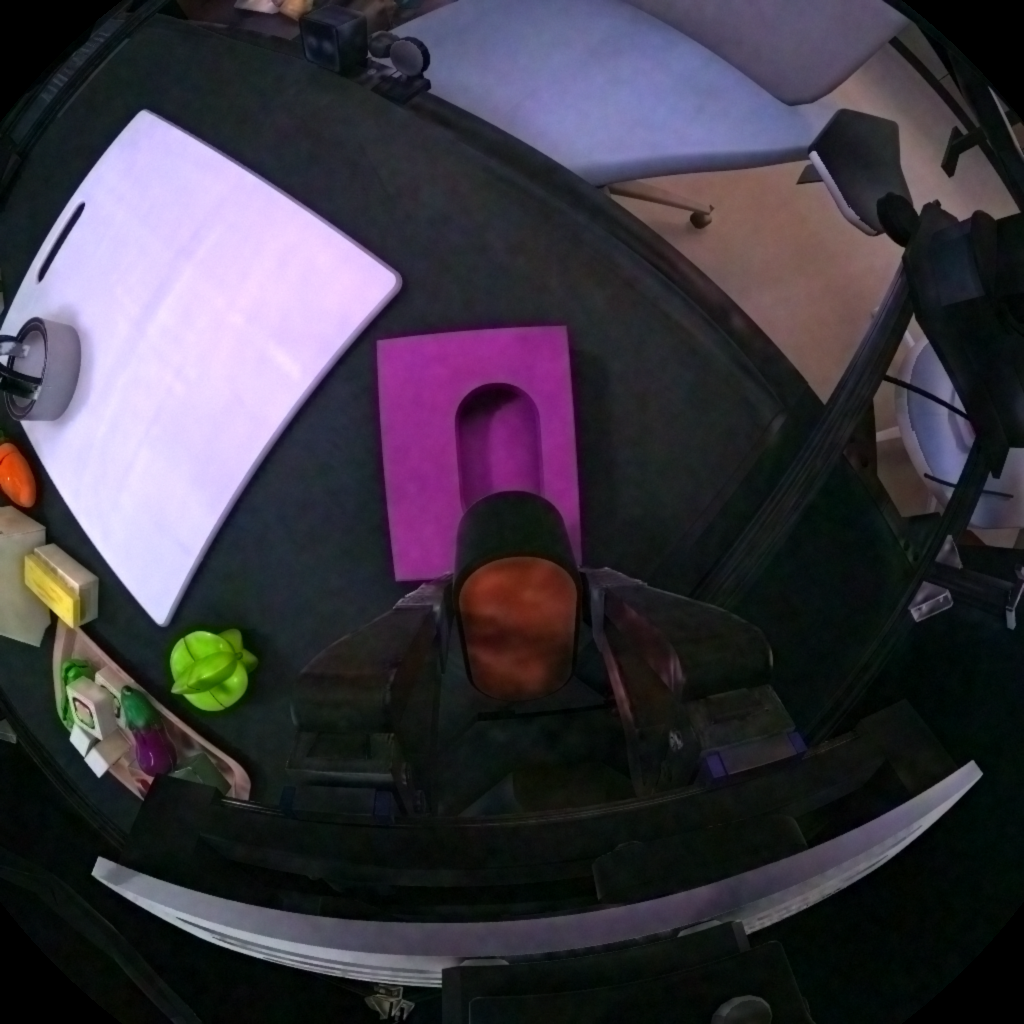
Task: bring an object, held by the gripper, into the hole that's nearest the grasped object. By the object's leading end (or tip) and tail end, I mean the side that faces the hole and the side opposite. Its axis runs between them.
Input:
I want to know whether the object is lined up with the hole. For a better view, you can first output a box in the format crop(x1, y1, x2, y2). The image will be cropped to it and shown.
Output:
crop(230, 270, 680, 720)
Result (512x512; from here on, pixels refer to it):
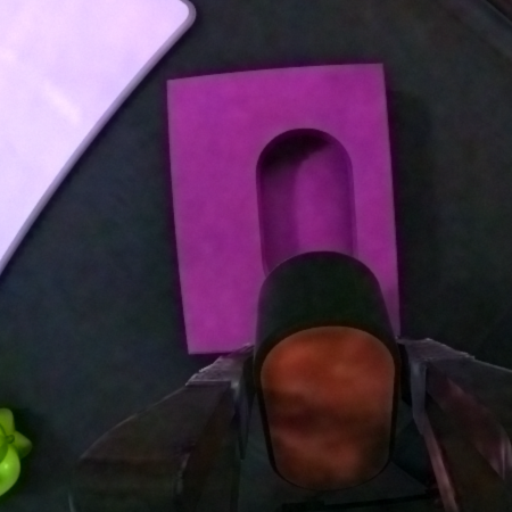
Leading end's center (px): (322, 343)
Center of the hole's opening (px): (307, 216)
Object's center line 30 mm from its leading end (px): (329, 412)
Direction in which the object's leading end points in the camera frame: [-0.06, -0.52, 0.85]
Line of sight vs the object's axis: 39°
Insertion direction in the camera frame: [-0.04, -0.13, 0.99]
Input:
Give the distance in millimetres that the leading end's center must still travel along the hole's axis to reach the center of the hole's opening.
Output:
Can't tell exactly from nearly end-on: about 31 to 52 mm. A look from the side would help.
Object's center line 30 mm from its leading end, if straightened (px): (327, 373)
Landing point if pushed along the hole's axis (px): (318, 315)
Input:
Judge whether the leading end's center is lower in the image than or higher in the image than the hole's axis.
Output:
Lower
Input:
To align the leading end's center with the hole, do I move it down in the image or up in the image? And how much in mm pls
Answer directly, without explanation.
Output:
Up, 39.5 mm
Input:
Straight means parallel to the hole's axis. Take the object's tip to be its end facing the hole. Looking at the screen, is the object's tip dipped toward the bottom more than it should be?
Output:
No
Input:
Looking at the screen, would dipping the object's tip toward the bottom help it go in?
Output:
Yes
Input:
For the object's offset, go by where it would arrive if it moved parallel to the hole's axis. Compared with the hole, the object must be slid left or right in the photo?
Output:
Left
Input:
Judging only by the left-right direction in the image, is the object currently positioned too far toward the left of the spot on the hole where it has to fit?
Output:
No
